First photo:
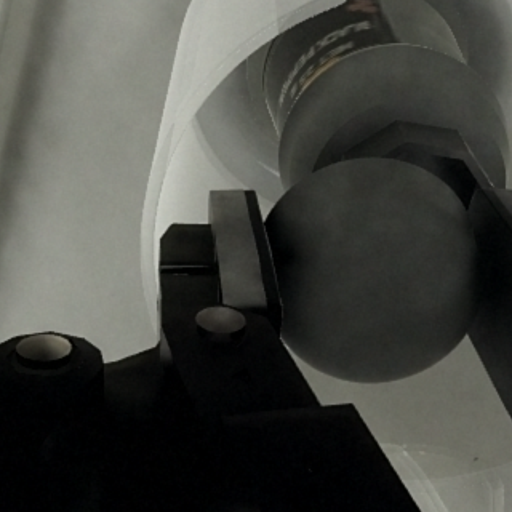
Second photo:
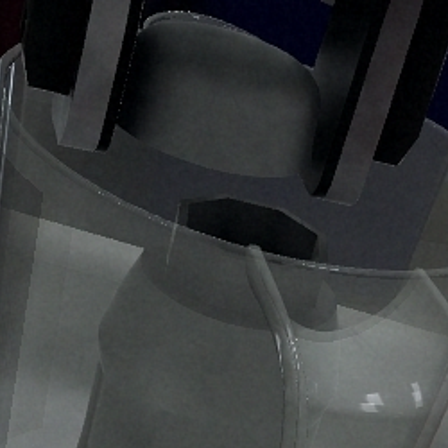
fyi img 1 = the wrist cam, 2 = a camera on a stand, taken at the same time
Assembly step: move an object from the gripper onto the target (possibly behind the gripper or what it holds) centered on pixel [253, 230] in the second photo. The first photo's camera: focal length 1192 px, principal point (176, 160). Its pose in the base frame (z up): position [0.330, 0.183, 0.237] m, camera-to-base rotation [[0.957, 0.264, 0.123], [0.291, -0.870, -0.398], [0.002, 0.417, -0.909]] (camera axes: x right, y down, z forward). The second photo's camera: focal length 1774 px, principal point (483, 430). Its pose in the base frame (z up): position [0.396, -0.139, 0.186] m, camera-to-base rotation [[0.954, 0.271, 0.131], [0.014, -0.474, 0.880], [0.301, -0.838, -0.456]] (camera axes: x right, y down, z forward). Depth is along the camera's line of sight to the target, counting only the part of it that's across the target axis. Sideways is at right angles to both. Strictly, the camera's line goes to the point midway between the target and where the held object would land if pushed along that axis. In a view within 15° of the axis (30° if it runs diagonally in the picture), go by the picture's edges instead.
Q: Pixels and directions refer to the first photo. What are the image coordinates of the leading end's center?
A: (364, 259)
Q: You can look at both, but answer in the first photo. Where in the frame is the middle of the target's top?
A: (417, 216)
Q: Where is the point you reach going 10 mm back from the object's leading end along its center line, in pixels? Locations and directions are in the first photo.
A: (377, 294)
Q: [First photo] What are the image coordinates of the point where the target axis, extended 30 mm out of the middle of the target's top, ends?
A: (460, 323)
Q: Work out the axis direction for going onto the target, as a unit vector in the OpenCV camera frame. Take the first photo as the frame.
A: [0.00, -0.42, 0.91]
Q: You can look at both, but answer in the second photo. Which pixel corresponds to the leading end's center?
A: (210, 131)
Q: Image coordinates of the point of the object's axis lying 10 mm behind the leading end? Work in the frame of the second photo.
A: (227, 67)
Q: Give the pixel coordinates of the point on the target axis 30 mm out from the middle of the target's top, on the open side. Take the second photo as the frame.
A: (303, 47)
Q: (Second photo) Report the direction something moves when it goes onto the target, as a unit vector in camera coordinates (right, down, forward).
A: [-0.30, 0.84, 0.46]
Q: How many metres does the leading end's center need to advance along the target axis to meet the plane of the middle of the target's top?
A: 0.014 m
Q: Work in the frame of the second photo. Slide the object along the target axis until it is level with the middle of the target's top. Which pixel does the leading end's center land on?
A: (188, 217)
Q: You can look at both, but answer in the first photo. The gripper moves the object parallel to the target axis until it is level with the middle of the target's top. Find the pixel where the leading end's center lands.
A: (350, 212)
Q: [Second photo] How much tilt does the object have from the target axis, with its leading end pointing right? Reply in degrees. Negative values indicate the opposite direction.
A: -1
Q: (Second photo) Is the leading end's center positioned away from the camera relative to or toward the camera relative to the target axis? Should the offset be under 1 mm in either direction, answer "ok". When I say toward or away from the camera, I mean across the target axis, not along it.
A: toward
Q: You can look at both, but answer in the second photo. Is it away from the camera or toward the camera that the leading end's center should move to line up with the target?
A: away
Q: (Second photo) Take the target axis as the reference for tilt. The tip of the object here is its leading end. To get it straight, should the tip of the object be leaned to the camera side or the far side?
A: Lean it 2° to the far side.
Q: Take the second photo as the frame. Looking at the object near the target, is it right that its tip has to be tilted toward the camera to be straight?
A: No
